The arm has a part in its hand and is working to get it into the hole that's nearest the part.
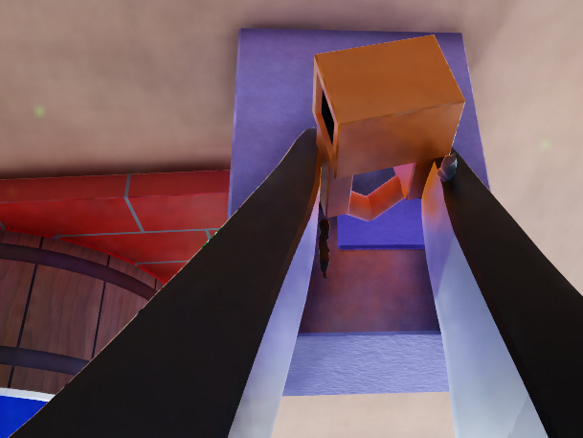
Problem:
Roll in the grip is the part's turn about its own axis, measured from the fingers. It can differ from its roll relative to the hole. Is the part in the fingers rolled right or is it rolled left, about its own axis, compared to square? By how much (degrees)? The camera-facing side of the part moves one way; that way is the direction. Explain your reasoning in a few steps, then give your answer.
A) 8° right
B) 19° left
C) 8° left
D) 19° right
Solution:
Across its leading end, its midline runs from [353, 217] to [380, 211]
Square in the fingers, that would run from [352, 213] to [381, 215]
So it's rolled about 19° right
Final answer: D
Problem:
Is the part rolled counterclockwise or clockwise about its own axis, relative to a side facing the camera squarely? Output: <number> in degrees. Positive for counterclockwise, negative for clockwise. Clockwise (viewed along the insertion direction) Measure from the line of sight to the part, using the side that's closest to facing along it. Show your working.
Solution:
Across its leading end, its midline runs from [353, 217] to [380, 211]
Square to the camera, that would run from [352, 211] to [381, 216]
So it's rolled about 25° counterclockwise
Final answer: +25
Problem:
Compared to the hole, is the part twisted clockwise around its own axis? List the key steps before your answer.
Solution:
Across its leading end, its midline runs from [353, 217] to [380, 211]
Matched to the hole, that would run from [352, 214] to [381, 214]
So it's rolled about 14° counterclockwise
Final answer: No
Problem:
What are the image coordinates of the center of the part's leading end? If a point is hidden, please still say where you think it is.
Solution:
[367, 214]
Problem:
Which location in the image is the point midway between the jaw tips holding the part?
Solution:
[378, 158]
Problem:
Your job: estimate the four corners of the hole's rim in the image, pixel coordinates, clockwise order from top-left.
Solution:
[336, 198], [449, 198], [456, 248], [338, 249]
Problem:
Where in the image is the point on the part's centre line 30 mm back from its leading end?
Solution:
[382, 117]
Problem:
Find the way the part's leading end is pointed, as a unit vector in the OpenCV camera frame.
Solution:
[-0.08, 0.58, 0.81]
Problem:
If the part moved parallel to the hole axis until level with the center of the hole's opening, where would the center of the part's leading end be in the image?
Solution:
[366, 219]
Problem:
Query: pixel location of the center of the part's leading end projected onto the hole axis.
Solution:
[397, 218]
